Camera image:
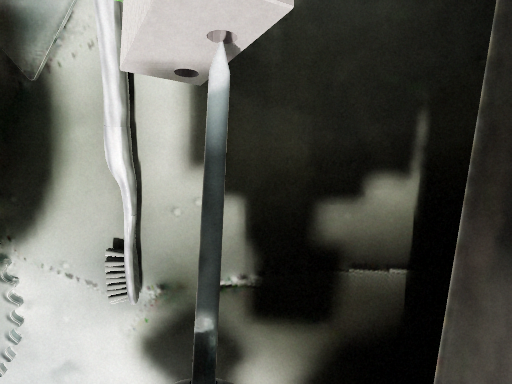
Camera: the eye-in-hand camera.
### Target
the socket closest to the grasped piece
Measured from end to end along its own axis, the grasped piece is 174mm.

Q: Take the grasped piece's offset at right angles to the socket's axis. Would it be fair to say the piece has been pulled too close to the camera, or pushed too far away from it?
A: pulled

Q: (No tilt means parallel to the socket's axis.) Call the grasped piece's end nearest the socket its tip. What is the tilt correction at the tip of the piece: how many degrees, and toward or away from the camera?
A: 7° toward the camera
